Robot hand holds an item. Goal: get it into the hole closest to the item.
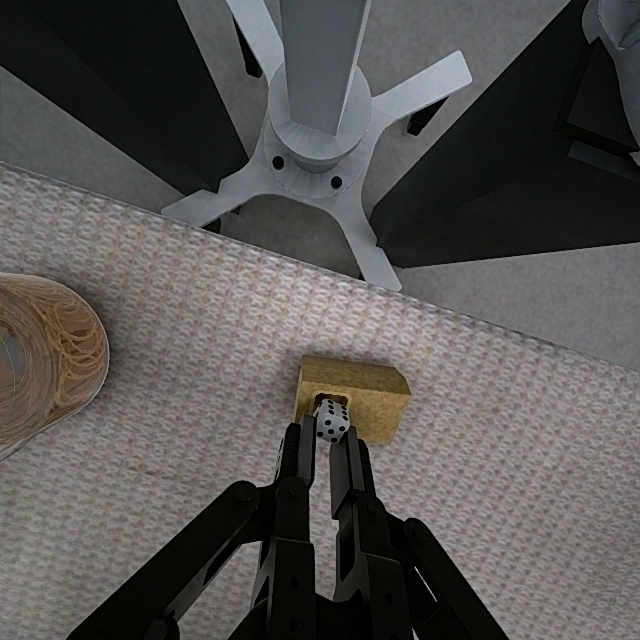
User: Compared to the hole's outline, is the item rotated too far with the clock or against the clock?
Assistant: with

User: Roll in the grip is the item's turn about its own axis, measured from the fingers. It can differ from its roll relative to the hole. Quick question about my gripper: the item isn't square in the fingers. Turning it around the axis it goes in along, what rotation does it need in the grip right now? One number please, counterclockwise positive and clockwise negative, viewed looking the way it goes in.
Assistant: 10.3°

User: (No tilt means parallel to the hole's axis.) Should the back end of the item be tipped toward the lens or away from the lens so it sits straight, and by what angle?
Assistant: Away from the lens, 7.7°

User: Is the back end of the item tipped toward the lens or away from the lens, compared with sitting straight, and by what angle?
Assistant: Toward the lens, 7.7°

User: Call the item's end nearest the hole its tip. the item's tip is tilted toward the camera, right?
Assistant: no
